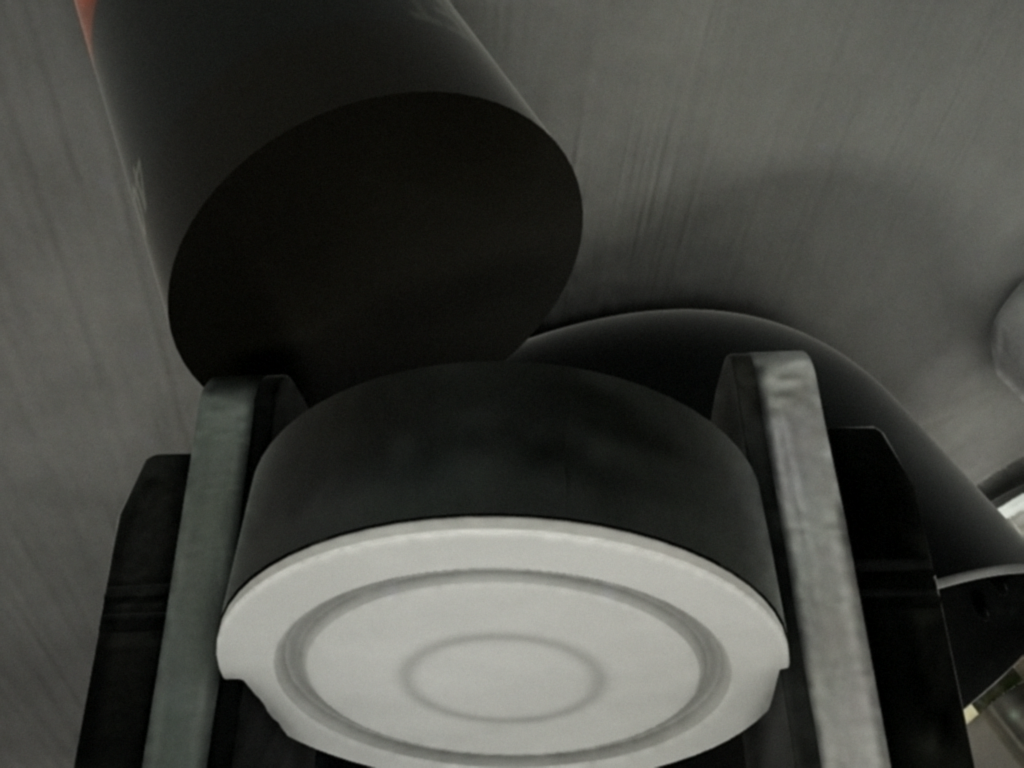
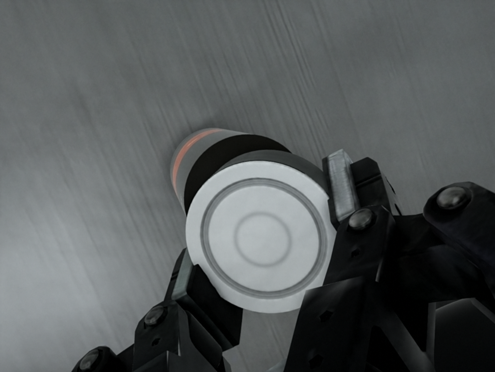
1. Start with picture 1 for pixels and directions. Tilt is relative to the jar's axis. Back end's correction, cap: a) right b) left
a
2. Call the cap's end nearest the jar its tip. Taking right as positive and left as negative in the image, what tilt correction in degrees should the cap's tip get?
-24°
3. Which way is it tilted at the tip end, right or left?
right
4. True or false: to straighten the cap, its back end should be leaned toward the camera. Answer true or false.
false
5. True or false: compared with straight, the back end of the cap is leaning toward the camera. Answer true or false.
true
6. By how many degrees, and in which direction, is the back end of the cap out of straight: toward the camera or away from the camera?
9°, toward the camera
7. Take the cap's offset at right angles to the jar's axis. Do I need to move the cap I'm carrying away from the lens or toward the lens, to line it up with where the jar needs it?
I need to move it toward the lens.
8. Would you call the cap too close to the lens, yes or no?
No
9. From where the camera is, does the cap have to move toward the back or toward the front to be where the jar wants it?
front
